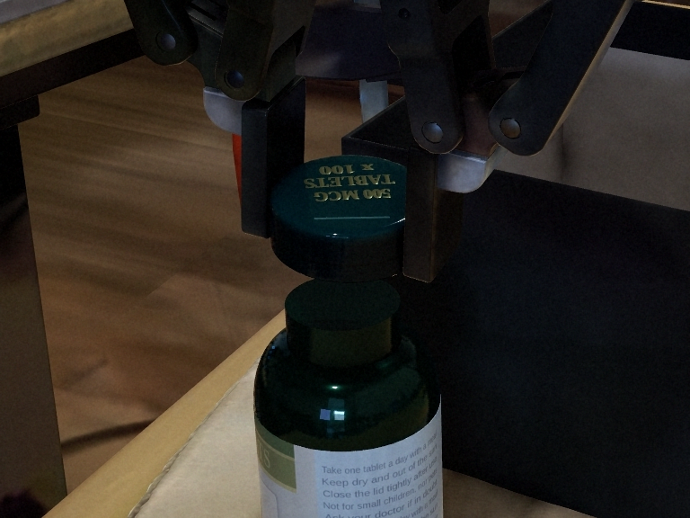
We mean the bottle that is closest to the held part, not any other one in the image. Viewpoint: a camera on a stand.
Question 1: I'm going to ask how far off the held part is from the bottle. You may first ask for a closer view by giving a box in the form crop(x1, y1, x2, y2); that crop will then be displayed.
crop(170, 200, 480, 510)
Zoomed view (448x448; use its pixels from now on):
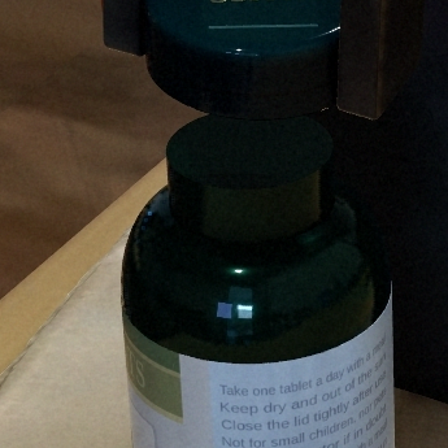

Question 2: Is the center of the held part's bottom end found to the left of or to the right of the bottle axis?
Right

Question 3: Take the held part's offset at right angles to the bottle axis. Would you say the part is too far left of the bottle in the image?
No

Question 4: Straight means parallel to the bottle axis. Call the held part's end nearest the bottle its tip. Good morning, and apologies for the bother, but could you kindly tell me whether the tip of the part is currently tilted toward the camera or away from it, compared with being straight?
Away

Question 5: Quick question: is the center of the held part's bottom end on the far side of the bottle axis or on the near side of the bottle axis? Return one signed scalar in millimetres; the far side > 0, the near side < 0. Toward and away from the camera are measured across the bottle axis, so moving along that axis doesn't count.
-12

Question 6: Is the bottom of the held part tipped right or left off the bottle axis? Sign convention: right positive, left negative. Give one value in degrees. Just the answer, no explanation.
-2

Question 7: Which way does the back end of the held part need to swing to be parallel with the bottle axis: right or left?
Left

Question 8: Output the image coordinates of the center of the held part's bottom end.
(260, 59)

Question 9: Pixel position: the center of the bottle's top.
(249, 147)

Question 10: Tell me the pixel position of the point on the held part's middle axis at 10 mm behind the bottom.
(260, 9)

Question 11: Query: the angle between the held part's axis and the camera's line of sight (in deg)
58

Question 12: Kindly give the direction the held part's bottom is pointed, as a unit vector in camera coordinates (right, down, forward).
[0.01, 0.84, 0.54]

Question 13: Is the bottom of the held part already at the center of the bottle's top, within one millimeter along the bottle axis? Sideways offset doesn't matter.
No

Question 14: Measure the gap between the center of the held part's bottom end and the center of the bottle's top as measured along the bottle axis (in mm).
24
